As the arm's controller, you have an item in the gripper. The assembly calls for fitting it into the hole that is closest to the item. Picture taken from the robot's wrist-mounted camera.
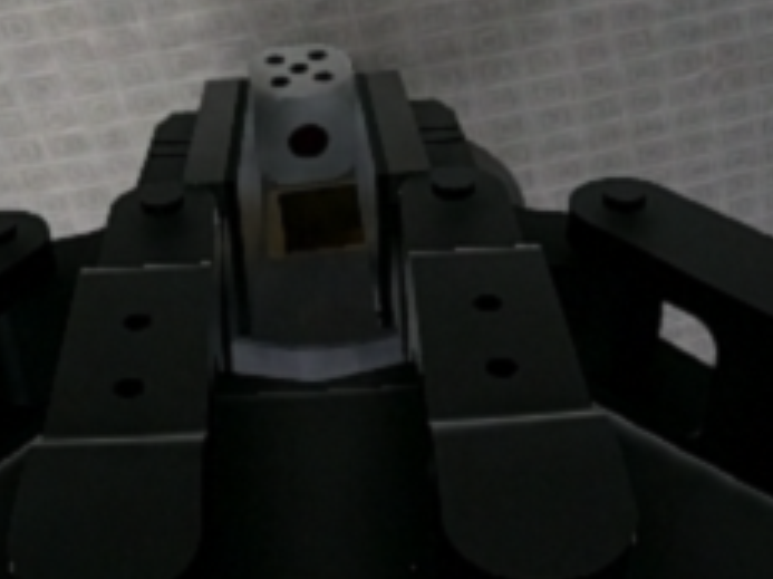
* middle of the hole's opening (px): (330, 215)
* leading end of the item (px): (304, 156)
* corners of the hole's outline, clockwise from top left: (276, 193), (381, 180), (390, 240), (276, 254)
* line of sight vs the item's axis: 55.0°
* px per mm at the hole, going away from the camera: 3.3
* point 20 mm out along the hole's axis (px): (315, 115)
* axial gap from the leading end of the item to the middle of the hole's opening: 14.7 mm
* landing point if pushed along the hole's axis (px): (317, 229)

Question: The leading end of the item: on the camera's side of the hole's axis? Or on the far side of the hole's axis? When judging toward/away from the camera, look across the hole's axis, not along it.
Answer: camera's side

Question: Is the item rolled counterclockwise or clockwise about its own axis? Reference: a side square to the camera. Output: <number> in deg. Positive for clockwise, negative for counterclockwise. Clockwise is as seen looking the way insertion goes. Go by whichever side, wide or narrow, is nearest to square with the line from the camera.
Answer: -5.5

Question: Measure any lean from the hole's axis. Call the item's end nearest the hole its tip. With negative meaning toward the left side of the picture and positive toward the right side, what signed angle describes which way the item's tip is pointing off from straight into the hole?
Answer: -4.6°

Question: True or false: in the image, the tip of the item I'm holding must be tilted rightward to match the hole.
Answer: True

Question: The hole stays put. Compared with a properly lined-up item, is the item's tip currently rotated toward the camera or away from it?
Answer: The tip is rotated 3.7° away from the camera.

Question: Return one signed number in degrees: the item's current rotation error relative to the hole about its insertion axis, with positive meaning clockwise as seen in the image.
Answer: -6.3

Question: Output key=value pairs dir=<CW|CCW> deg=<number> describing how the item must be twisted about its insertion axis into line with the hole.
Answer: dir=CW deg=6.3
